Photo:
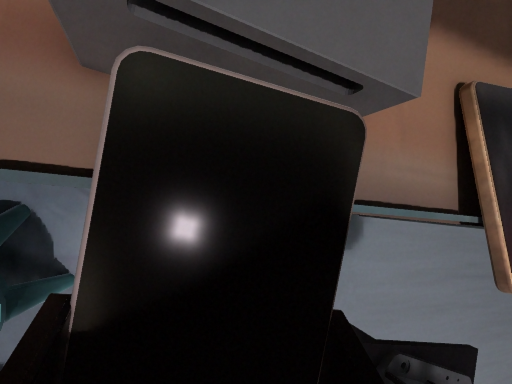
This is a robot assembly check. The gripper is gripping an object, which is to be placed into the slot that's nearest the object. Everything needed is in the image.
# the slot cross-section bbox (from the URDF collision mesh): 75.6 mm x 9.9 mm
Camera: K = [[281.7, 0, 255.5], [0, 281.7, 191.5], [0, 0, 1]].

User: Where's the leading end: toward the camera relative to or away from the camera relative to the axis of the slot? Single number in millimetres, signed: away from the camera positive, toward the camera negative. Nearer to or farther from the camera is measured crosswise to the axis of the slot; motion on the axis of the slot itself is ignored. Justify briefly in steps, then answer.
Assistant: Leading end at (258, 82), slot at (260, 54)
Gap along the axis ≈ 10.9 mm
Pushed straight in, it lands at (264, 46)
Its miss has a component of 7.8 px toward the camera
Scale that way ≈ 1.9 px/mm
Offset = 7.8 / 1.9 = 4.1 mm
Answer: -4.1
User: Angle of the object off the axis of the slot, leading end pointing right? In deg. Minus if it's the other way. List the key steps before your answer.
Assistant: Leading end at (258, 82)
50 mm back along its center line: (226, 252)
If it were straight, that would be at (228, 255)
The difference has a component of 2.6 px left
At about 3.53 px/mm, that's 2.6 / 3.53 = 0.7 mm
Its tail end leans asin(0.7 / 50) = 1° that way, so its leading end points right
Answer: 1
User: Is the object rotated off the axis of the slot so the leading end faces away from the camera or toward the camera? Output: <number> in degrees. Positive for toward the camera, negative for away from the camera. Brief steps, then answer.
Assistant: If it were straight, the object would be seen about 65° from end-on
It's seen about 70° from end-on
Its tail end leans 70 - 65 = 5° away from the camera, so its leading end points toward the camera
Answer: 5
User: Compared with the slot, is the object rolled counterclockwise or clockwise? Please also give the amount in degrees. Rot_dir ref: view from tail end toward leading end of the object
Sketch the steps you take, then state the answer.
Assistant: Across its leading end, its midline runs from (134, 45) to (356, 112)
Matched to the slot, that would run from (132, 40) to (351, 113)
So it's rolled about 5° counterclockwise
Answer: 5 degrees counterclockwise
